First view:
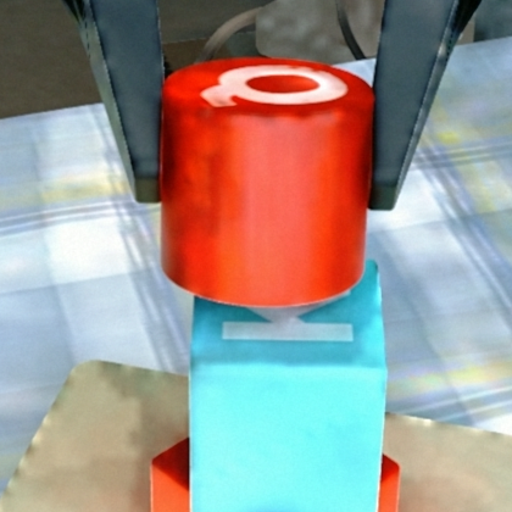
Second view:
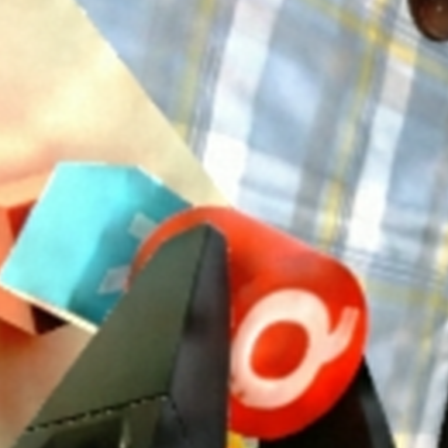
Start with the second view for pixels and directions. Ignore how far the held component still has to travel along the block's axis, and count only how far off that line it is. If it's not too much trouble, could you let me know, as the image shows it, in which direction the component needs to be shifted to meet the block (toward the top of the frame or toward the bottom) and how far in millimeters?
Toward the top of the frame, 0.8 mm
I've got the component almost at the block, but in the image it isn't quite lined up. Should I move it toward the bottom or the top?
top
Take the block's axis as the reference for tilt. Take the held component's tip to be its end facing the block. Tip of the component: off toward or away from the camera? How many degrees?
Away, 4°
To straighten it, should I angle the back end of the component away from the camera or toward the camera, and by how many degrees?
Away from the camera, 4 degrees
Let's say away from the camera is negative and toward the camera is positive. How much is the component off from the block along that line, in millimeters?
-3.9 mm
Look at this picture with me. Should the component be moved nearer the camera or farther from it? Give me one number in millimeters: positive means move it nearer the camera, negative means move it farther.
+3.9 mm
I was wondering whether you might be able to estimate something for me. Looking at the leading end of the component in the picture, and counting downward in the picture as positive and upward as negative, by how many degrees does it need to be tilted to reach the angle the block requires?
+12°
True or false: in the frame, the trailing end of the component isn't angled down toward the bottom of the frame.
False
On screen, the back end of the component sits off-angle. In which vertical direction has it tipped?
Down
